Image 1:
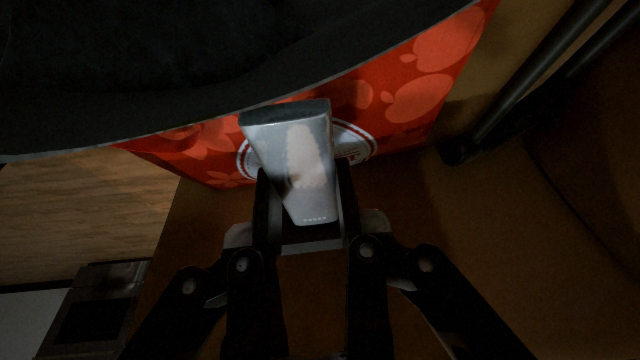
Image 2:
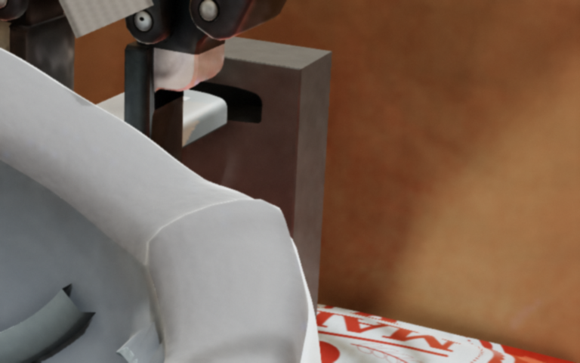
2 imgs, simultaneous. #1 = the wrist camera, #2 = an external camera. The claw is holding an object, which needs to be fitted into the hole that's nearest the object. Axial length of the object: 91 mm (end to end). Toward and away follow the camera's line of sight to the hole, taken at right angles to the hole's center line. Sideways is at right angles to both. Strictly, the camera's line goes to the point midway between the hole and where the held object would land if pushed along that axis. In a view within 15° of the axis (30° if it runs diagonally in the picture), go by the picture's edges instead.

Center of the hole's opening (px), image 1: [309, 223]
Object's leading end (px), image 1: [315, 217]
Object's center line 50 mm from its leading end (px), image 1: [304, 179]
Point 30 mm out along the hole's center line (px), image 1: [302, 205]
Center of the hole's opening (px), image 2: [214, 100]
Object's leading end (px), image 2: [181, 103]
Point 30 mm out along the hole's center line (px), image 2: [167, 126]
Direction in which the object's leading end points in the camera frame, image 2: [0.40, -0.28, 0.87]
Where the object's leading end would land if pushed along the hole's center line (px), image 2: [197, 95]
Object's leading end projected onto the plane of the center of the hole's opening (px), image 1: [317, 223]

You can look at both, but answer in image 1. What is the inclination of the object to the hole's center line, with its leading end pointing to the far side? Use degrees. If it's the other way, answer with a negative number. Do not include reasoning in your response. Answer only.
0.9

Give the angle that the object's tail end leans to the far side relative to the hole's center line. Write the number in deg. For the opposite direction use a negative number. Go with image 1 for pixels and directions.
-0.9

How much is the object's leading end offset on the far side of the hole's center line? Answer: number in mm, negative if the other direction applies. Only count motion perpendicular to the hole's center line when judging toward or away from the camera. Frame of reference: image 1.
-2.2

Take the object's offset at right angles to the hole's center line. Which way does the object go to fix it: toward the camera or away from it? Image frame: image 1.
Away from the camera, 2.2 mm.

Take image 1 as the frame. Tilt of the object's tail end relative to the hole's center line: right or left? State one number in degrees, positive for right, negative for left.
0.6
